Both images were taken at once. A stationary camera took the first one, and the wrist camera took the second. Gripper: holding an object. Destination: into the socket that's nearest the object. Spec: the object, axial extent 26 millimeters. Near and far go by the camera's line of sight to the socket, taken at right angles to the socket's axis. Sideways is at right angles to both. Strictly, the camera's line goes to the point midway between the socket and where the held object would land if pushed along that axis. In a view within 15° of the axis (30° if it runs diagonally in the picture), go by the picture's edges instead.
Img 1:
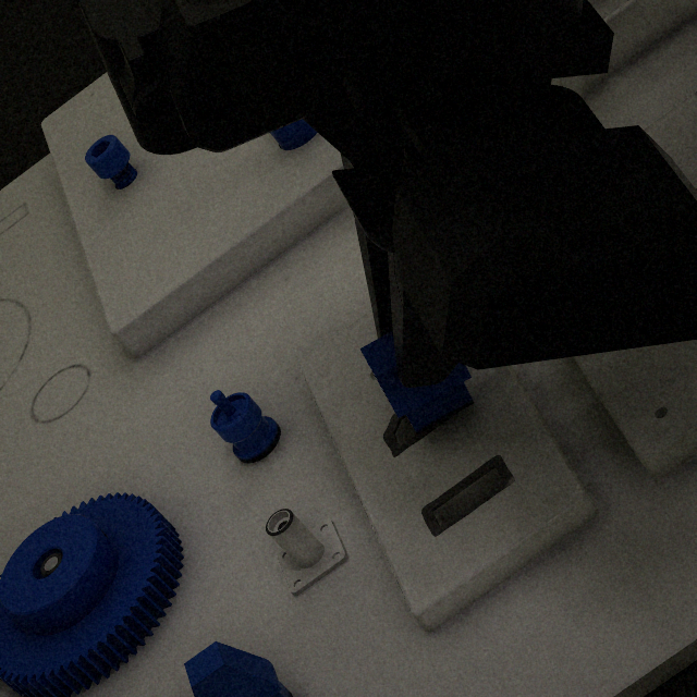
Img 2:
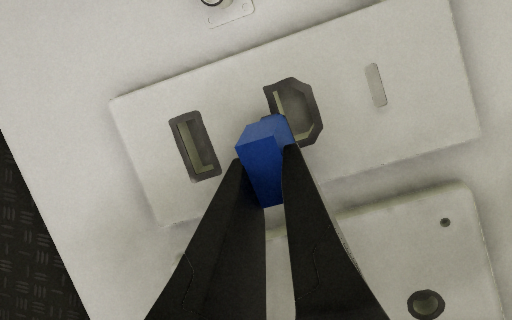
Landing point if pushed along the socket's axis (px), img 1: x=446, y=417
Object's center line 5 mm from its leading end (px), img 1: x=433, y=397
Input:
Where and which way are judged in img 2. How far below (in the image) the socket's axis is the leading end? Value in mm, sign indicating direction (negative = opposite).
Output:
7
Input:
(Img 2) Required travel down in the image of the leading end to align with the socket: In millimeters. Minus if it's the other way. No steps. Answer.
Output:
-7
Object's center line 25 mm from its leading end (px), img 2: x=268, y=171
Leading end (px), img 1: x=440, y=409
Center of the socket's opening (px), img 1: x=422, y=415
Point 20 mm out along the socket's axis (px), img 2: x=290, y=125
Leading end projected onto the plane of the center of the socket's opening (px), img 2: x=282, y=134
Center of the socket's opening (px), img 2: x=295, y=113
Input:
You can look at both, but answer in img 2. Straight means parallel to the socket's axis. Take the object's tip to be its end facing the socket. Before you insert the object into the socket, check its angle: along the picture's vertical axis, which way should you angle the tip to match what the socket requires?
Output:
Down
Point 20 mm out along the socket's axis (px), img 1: x=382, y=367
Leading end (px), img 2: x=281, y=136
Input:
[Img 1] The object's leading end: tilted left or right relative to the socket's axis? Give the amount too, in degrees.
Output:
Left, 9°
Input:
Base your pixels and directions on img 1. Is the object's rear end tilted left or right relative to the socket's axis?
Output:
Right
